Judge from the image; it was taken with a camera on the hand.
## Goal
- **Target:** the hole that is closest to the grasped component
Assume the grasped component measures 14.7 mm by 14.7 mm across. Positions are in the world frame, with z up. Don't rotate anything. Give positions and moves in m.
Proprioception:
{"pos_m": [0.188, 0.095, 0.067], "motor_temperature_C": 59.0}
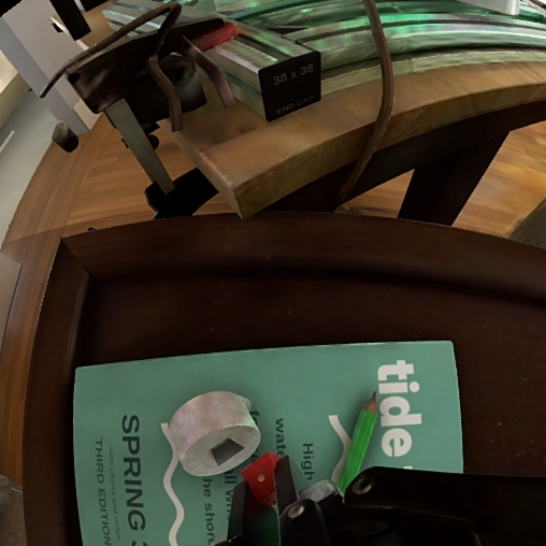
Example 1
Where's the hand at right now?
[0.188, 0.095, 0.067]
